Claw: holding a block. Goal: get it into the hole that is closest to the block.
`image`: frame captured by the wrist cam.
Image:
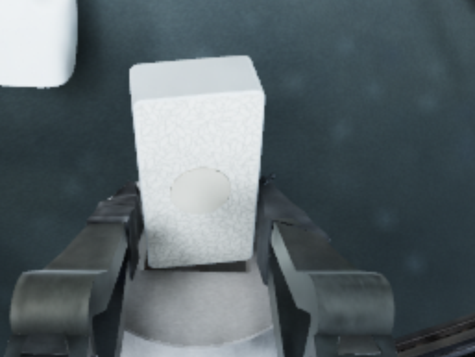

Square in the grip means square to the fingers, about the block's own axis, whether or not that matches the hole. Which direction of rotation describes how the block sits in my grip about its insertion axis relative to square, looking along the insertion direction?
Counterclockwise
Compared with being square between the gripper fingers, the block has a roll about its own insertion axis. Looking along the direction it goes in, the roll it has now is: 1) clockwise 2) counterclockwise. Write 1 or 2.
2
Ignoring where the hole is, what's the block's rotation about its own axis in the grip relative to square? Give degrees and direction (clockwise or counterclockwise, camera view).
7° counterclockwise
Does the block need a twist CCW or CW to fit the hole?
It needs an 8° twist CW.
